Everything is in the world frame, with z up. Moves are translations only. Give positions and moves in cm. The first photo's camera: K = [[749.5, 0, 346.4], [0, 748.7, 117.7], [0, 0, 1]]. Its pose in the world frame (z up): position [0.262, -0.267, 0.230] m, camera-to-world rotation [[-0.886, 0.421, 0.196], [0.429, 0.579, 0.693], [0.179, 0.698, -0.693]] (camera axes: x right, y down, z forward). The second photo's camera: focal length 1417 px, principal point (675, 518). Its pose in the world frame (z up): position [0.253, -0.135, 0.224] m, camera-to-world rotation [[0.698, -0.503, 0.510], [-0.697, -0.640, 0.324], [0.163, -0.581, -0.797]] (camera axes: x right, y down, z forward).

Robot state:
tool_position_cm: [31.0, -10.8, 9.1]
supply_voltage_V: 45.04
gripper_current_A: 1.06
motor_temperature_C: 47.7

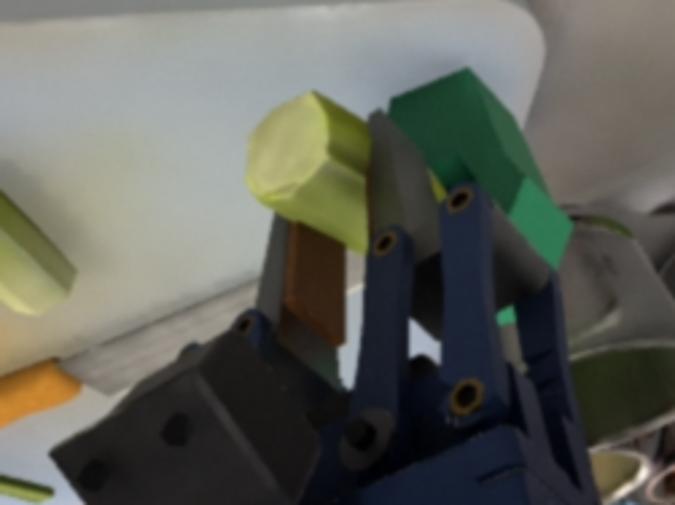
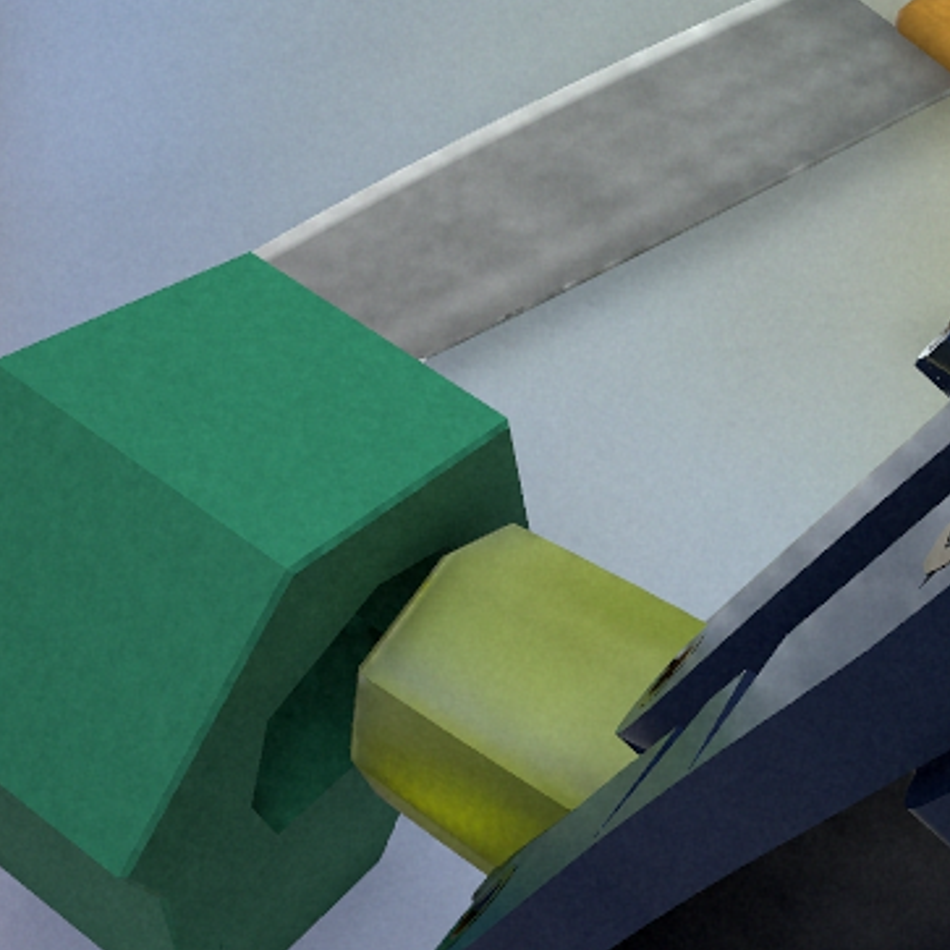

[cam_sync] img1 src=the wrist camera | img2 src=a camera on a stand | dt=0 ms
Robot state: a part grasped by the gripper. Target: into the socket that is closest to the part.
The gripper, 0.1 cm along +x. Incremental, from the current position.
[0.1, 0.0, 0.0]
